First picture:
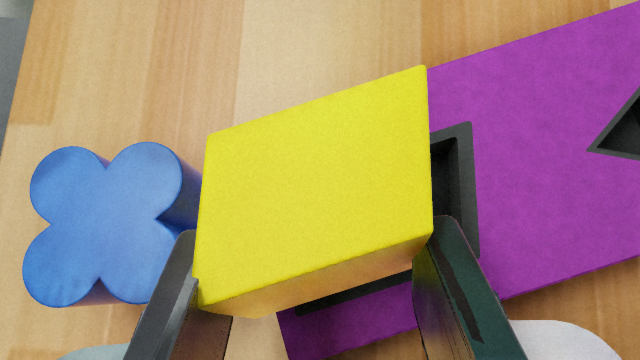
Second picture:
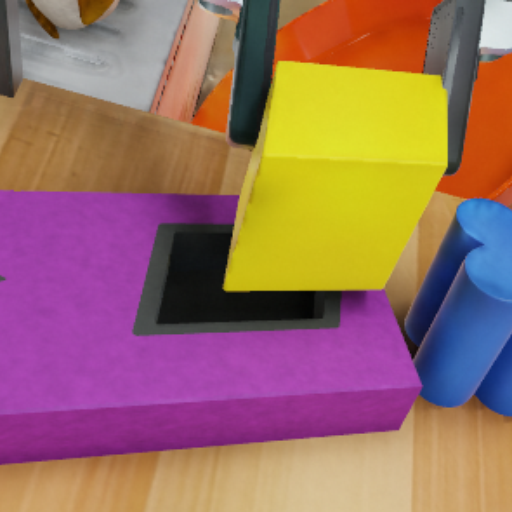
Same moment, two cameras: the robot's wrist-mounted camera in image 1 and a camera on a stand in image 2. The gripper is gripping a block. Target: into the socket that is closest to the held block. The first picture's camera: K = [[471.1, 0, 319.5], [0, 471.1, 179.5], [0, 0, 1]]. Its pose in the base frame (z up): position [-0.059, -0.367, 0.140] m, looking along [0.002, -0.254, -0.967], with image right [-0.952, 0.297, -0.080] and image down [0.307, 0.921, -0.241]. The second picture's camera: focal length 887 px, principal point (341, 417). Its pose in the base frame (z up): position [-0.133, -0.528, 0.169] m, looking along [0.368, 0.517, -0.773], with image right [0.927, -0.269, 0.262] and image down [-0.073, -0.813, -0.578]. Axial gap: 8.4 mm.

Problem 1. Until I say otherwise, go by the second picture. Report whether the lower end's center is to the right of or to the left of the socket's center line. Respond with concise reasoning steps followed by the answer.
Lower end at (310, 245), socket at (248, 275)
Gap along the axis ≈ 8.4 mm
Pushed straight in, it lands at (302, 270)
Its miss has a component of 50.8 px right
Scale that way ≈ 4.15 px/mm
Offset = 50.8 / 4.15 = 12.2 mm
Answer: right
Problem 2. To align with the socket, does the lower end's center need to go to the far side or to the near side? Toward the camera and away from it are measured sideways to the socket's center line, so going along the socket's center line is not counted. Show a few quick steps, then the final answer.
Lower end at (310, 245), socket at (248, 275)
Gap along the axis ≈ 8.4 mm
Pushed straight in, it lands at (302, 270)
Its miss has a component of 20.2 px to the far side
Scale that way ≈ 2.86 px/mm
Offset = 20.2 / 2.86 = 7.1 mm
Answer: near side
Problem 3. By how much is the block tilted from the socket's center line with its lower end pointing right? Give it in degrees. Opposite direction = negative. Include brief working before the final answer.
Lower end at (310, 245)
30 mm back along its center line: (348, 149)
If it were straight, that would be at (343, 142)
The difference has a component of 6.3 px right
At about 4.73 px/mm, that's 6.3 / 4.73 = 1.3 mm
Its back end leans asin(1.3 / 30) = 2° that way, so its lower end points left
Answer: -2
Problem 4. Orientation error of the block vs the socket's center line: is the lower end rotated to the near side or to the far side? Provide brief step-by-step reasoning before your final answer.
If it were straight, the block would be seen about 49° from end-on
It's seen about 46° from end-on
Its back end leans 49 - 46 = 3° to the near side, so its lower end points to the far side
Answer: far side
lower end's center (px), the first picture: (334, 232)
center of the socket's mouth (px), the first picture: (386, 215)
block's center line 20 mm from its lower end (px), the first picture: (325, 212)
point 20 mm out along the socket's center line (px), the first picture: (391, 199)
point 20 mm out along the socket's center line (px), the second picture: (264, 211)
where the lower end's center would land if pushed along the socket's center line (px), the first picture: (336, 236)
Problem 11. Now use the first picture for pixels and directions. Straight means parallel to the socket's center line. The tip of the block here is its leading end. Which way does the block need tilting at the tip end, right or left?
Left
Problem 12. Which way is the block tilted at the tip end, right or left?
Right
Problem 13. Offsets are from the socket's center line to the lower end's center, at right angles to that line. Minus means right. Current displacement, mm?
13.1 mm
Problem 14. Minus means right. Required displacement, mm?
-13.1 mm
